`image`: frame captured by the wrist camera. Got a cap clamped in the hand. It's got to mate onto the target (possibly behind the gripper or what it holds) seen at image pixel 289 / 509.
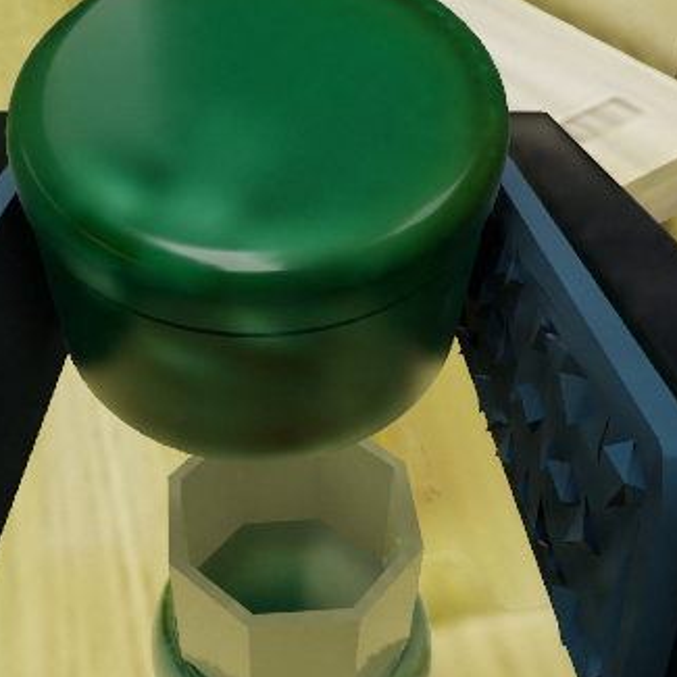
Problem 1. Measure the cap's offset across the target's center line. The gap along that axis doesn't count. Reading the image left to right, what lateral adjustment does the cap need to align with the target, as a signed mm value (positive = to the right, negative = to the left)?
+3.0 mm
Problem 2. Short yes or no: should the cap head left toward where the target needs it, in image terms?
No
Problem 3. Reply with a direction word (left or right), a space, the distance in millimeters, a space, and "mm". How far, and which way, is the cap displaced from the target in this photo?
left 3.0 mm
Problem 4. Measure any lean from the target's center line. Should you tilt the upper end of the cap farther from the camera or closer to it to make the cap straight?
farther
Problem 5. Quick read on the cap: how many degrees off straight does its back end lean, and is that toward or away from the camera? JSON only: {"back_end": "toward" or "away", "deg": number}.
{"back_end": "toward", "deg": 10}
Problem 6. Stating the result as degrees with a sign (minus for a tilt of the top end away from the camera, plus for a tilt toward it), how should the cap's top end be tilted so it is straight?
-10°
